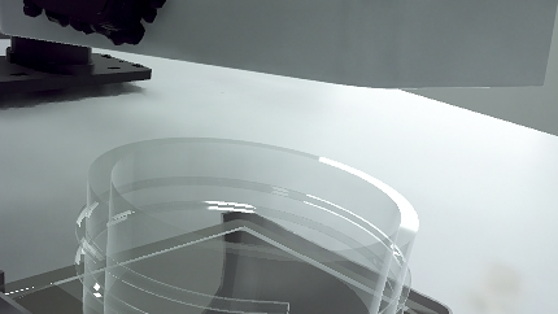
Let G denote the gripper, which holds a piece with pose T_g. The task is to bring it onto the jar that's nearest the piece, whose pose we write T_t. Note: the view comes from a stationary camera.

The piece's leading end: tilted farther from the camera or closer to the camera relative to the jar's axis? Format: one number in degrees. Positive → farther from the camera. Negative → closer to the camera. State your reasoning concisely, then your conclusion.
If it were straight, the piece would be seen about 82° from end-on
It's seen about 88° from end-on
Its upper end leans 88 - 82 = 6° farther from the camera, so its leading end points closer to the camera
=> -6
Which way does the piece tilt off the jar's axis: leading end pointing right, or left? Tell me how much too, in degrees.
7 degrees right
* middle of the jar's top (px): (266, 187)
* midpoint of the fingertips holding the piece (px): (262, 46)
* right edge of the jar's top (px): (417, 214)
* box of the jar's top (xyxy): [87, 137, 418, 262]
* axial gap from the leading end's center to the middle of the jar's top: 21.3 mm
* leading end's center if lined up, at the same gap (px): (287, 57)
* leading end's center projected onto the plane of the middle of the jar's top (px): (286, 192)
